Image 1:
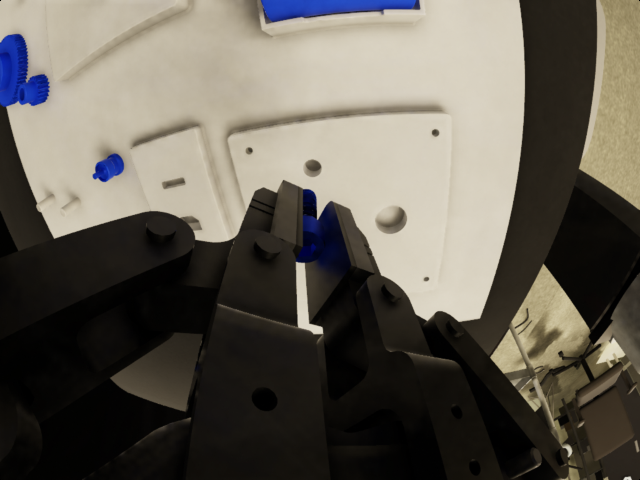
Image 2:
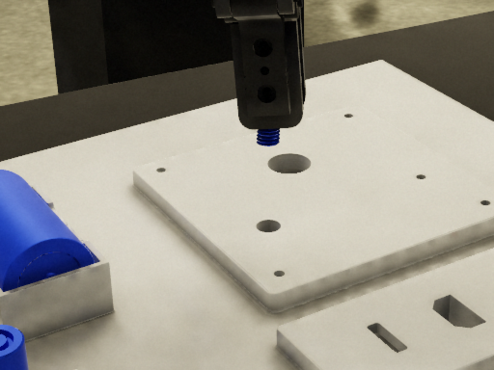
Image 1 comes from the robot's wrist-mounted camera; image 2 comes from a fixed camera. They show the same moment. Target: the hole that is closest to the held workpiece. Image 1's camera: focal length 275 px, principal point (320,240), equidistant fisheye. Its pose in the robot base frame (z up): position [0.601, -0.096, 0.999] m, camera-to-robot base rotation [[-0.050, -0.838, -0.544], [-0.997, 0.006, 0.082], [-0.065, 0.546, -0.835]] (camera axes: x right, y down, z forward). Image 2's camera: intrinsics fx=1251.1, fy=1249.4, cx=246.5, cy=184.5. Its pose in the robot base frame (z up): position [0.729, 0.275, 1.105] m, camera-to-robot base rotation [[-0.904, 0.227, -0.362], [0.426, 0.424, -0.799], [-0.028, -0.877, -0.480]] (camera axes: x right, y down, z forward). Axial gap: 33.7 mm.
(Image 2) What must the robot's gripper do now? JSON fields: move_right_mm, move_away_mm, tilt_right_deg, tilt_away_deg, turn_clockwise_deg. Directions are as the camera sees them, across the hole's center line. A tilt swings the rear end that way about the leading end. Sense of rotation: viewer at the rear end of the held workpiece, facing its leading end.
{"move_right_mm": -0.5, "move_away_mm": -0.9, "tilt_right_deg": -4, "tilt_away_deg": -7, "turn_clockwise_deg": 0}
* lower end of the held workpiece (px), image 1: (305,198)
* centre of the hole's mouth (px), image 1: (312,168)
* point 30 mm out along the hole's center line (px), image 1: (305,192)
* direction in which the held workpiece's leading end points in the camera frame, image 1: [-0.02, -0.63, 0.77]
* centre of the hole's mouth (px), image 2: (268,225)
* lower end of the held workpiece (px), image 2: (267,142)
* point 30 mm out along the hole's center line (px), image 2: (266,153)
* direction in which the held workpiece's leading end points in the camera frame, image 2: [-0.04, 0.93, 0.37]
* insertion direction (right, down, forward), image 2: [0.03, 0.88, 0.48]
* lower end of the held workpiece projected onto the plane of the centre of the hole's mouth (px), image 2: (269,224)
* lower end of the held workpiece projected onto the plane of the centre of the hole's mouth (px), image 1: (313,169)
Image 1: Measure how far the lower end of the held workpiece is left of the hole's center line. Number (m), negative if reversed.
-0.0008
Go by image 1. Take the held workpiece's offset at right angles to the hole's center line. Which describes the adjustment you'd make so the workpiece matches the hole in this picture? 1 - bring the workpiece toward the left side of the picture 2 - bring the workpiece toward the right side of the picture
1
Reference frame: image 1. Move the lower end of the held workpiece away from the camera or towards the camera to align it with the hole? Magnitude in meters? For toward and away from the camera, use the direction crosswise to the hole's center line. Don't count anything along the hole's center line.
0.0006 m towards
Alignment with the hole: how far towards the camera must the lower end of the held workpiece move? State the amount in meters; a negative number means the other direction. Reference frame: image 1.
0.0006
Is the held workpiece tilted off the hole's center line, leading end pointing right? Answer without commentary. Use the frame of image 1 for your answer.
no
